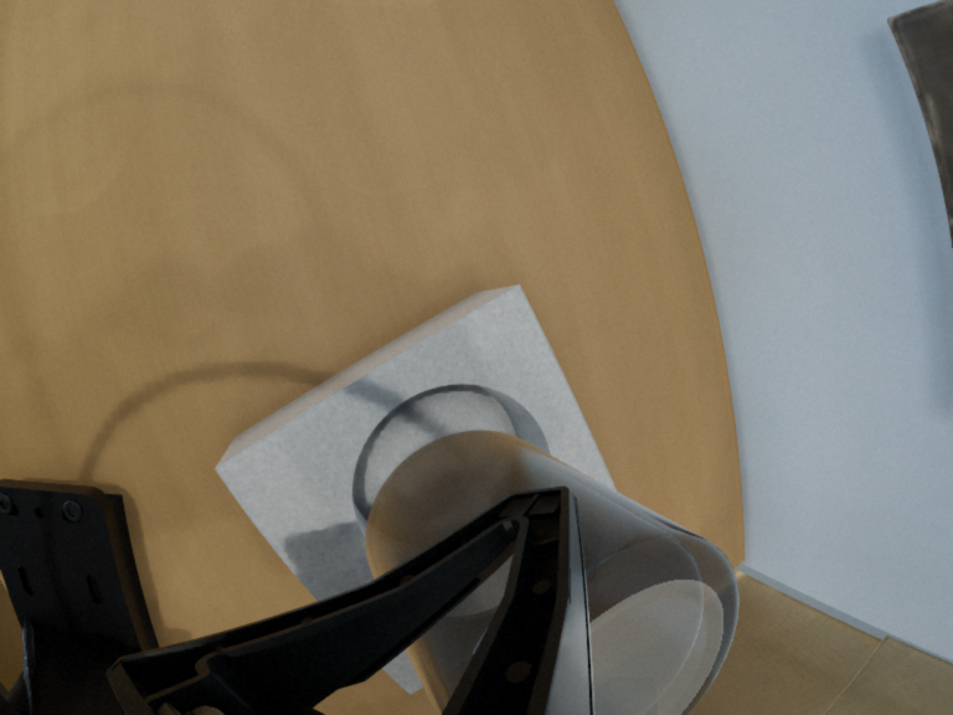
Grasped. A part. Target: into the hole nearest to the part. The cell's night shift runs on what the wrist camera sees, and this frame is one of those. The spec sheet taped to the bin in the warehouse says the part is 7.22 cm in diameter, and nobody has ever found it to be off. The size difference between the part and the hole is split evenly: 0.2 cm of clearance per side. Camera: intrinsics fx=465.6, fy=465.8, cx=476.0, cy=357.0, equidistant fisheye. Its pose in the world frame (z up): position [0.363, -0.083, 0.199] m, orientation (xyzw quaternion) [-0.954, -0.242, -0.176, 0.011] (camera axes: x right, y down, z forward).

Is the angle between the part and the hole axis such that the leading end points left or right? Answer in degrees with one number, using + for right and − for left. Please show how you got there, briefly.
Leading end at (472, 533)
50 mm back along its center line: (544, 610)
If it were straight, that would be at (540, 611)
The difference has a component of 3.6 px right
At about 3.73 px/mm, that's 3.6 / 3.73 = 1.0 mm
Its rear end leans asin(1.0 / 50) = 1° that way, so its leading end points left
Final answer: -1
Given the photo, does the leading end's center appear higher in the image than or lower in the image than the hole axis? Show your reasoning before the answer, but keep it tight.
Leading end at (472, 533), hole at (458, 488)
Gap along the axis ≈ 15.9 mm
Pushed straight in, it lands at (458, 516)
Its miss has a component of 27.4 px down in the image
Scale that way ≈ 2.52 px/mm
Offset = 27.4 / 2.52 = 10.9 mm
Final answer: Lower
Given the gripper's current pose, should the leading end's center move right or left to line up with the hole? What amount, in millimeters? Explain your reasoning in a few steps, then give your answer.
Leading end at (472, 533), hole at (458, 488)
Gap along the axis ≈ 15.9 mm
Pushed straight in, it lands at (458, 516)
Its miss has a component of 1.0 px left
Scale that way ≈ 2.64 px/mm
Offset = 1.0 / 2.64 = 0.4 mm
Final answer: Right, 0.4 mm
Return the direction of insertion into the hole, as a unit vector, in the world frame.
[0.00, 0.00, -1.00]
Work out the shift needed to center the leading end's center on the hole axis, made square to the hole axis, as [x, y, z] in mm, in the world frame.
[-5.0, 9.7, 0.0]
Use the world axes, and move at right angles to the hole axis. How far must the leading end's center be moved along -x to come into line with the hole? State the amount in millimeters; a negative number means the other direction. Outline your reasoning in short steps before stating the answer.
Move right ≈ 0.4 mm, along [0.87, 0.49, 0.00]
Move down in the image ≈ -10.9 mm, along [0.49, -0.87, 0.00]
x: 0.4 × 0.87 + -10.9 × 0.49 = -5.0 mm
Final answer: 5.0
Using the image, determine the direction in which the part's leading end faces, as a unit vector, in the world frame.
[-0.02, -0.01, -1.00]
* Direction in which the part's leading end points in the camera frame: [-0.36, -0.06, 0.93]
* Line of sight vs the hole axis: 26 degrees
